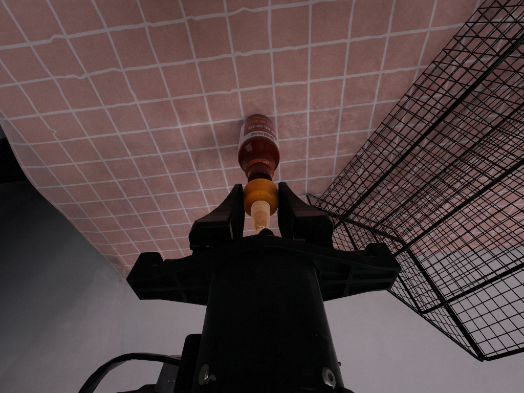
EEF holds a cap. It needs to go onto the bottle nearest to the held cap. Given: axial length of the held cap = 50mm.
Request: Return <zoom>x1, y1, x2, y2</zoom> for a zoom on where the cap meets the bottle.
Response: <zoom>200, 140, 320, 260</zoom>
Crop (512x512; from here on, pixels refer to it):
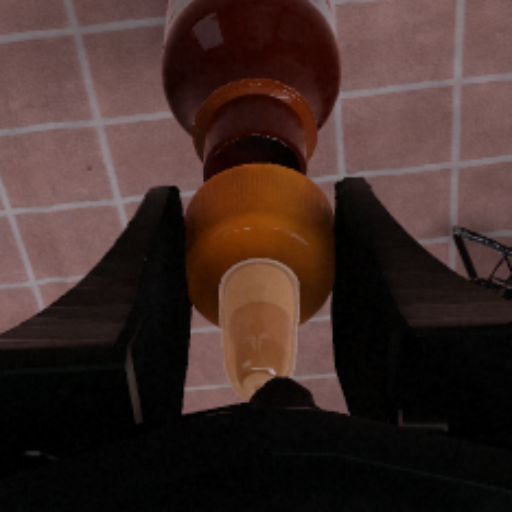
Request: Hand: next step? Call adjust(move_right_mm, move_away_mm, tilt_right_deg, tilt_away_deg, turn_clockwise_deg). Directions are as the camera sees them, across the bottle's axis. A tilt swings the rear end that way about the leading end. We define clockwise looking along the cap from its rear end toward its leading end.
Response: adjust(-0.4, 2.8, 0, 3, 0)
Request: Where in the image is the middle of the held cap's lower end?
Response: [259, 227]
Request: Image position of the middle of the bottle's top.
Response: [255, 175]
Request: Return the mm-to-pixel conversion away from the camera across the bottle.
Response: 3.5
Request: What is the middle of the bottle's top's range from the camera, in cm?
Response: 21.7 cm
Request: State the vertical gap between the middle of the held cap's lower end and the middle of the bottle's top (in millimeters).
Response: 24.4
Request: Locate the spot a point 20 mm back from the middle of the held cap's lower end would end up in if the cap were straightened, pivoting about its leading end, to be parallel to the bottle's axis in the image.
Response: [261, 288]
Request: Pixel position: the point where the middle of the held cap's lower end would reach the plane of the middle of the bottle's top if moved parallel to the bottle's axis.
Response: [256, 165]
